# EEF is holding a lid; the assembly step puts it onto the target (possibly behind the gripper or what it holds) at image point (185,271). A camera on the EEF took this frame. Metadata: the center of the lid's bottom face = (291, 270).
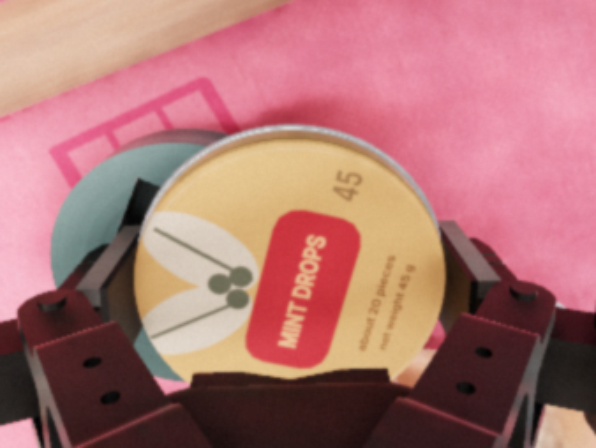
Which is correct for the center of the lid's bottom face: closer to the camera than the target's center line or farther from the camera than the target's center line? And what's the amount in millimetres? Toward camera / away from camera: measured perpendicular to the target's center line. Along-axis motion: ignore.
Closer, 12.7 mm

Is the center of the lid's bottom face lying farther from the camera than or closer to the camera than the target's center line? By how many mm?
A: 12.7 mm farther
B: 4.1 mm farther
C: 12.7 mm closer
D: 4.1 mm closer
C

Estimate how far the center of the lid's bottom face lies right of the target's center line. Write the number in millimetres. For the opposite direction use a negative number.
26.7

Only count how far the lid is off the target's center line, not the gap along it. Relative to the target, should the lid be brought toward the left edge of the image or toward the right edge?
It should be brought toward the left edge.

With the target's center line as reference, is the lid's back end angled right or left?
Right

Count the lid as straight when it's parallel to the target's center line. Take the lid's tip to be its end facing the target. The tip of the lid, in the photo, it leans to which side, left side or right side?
left

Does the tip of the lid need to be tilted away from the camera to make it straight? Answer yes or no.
no

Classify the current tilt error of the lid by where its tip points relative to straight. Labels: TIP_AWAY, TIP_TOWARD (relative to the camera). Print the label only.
TIP_AWAY

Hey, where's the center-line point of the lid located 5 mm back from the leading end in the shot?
(291, 281)

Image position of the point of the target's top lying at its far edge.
(159, 379)

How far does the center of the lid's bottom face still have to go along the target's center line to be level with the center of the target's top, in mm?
7.0 mm

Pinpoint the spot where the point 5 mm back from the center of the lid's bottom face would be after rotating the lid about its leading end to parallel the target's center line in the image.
(290, 281)

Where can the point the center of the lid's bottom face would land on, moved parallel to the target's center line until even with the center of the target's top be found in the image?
(292, 256)
